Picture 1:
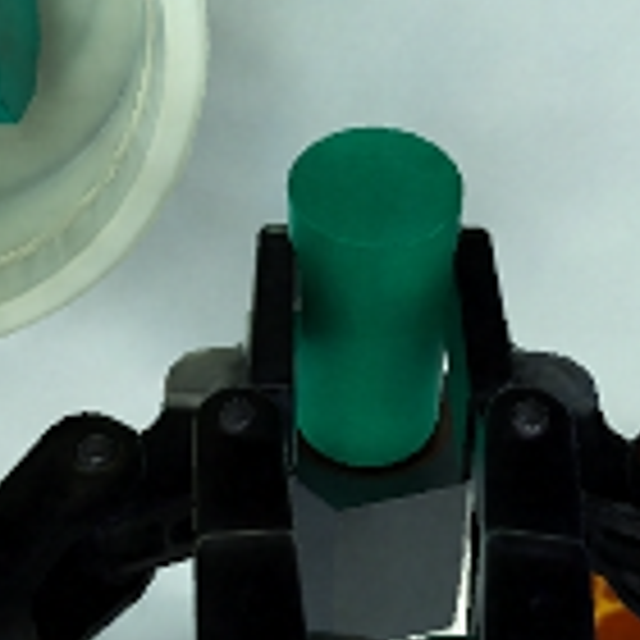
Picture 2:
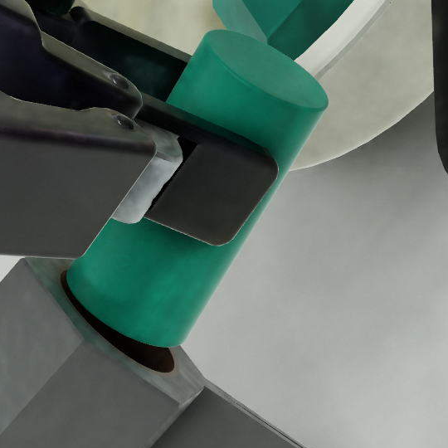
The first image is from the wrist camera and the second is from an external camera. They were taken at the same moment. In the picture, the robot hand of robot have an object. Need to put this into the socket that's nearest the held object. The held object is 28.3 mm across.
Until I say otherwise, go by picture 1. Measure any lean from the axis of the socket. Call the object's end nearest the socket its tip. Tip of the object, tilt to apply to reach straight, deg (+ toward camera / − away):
12°
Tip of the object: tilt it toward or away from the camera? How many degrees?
Toward, 12°
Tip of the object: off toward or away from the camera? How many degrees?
Away, 12°
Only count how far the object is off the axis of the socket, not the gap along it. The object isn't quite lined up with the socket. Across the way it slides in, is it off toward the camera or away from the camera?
toward
